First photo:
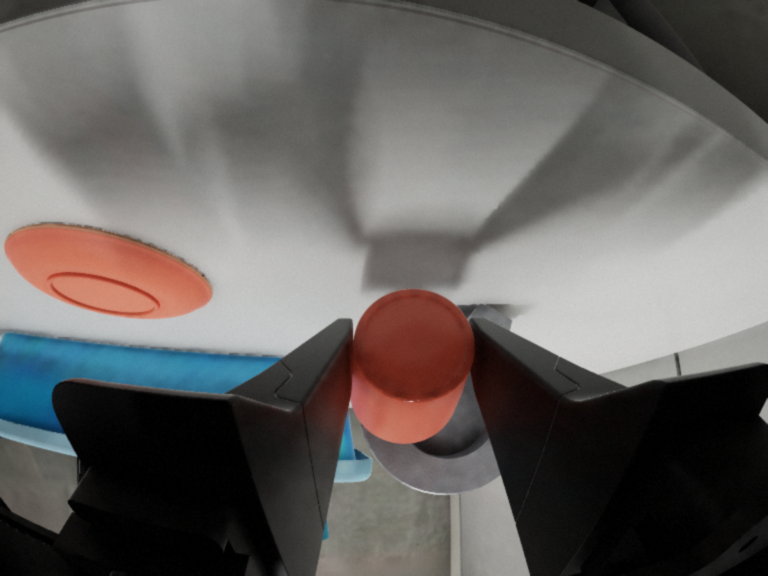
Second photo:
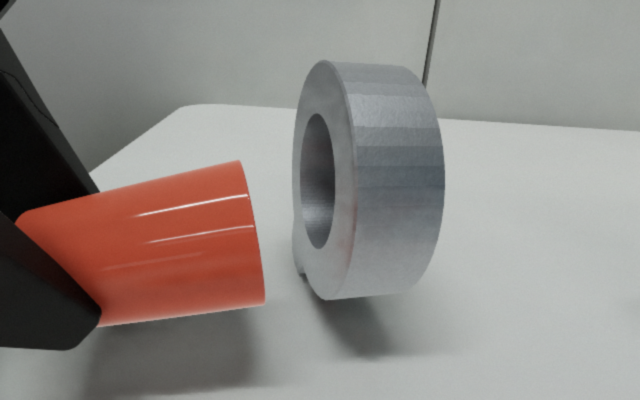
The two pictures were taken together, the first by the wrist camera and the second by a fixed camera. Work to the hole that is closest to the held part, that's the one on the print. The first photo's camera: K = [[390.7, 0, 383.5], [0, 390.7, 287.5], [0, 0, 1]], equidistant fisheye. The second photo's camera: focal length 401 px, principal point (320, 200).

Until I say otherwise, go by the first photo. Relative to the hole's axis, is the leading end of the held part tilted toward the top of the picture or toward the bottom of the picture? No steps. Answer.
Down

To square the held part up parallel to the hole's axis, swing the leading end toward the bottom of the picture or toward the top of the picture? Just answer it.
Up

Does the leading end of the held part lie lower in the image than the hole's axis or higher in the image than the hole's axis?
Higher

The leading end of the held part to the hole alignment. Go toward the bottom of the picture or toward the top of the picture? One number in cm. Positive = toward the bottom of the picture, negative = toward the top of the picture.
0.61

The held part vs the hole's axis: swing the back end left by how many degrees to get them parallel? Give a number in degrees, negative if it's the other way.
-2

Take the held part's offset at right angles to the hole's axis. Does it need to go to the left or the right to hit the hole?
right

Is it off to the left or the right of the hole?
left
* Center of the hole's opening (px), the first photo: (449, 407)
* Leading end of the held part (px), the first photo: (404, 390)
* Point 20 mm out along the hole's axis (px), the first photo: (459, 405)
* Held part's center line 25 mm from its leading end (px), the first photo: (408, 372)
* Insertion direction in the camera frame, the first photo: [-0.03, 0.34, 0.94]
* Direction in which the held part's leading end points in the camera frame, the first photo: [0.00, 0.47, 0.88]
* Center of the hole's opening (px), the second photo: (314, 181)
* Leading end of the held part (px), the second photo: (251, 231)
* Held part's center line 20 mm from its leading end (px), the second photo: (177, 245)
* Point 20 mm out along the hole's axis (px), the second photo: (255, 182)
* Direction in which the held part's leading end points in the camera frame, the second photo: [0.96, -0.17, 0.24]
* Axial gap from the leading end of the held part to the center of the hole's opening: 2.35 cm
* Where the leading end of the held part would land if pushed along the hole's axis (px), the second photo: (331, 227)
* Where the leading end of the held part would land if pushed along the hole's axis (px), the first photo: (399, 394)
